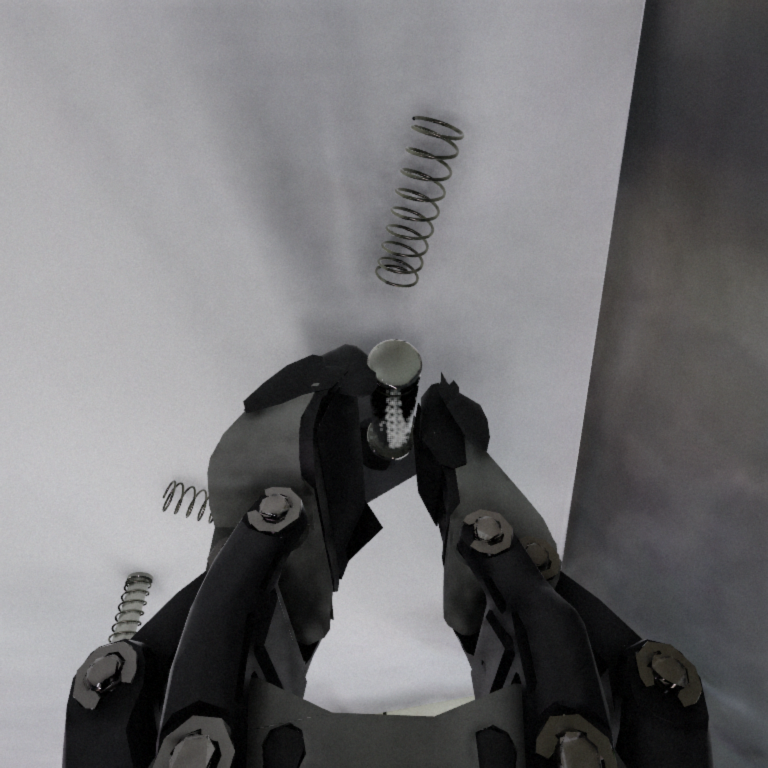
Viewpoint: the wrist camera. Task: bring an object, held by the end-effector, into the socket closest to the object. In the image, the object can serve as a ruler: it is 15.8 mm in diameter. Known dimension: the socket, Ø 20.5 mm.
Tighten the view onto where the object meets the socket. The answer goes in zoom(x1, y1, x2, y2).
zoom(290, 310, 530, 550)
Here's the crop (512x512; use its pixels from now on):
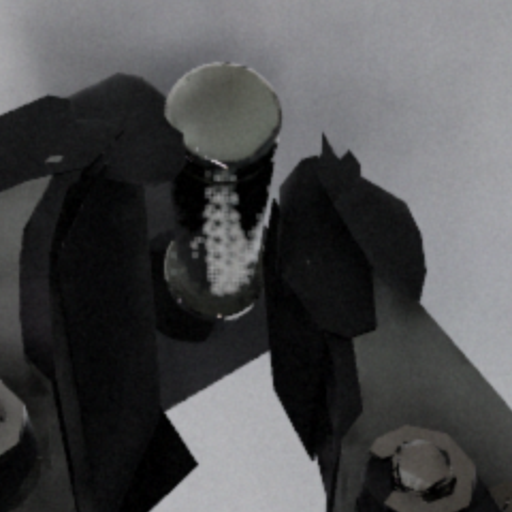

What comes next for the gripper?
Swing the object's tail end 16 deg right, pivoting on its leading end. Move the object 3 mm up in the image. Then guide it straight in.
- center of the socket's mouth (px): (190, 283)
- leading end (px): (216, 271)
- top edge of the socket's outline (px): (190, 226)
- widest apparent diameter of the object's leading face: 102 px
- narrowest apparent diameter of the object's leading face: 99 px
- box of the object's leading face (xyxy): [165, 222, 267, 321]
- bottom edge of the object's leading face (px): (216, 321)
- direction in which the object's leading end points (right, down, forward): [0.00, 0.38, 0.93]
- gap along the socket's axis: 20 mm
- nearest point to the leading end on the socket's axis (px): (224, 255)
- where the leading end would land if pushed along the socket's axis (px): (183, 297)
